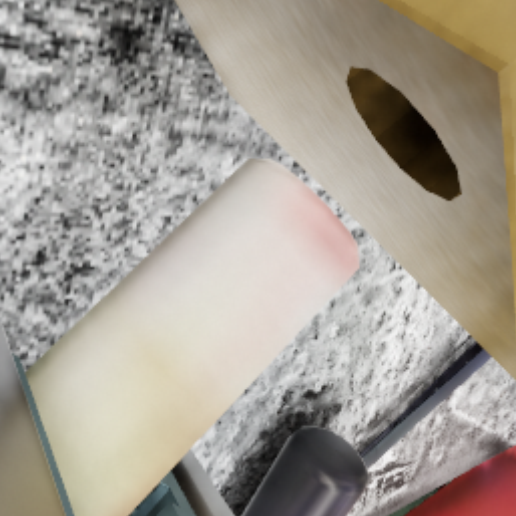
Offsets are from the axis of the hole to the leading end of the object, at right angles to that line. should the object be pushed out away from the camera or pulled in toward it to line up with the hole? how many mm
pushed out away from the camera, 2.2 mm
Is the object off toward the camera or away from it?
toward
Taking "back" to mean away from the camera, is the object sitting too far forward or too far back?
too far forward
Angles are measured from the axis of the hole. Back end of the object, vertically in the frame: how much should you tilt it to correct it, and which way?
6°, up
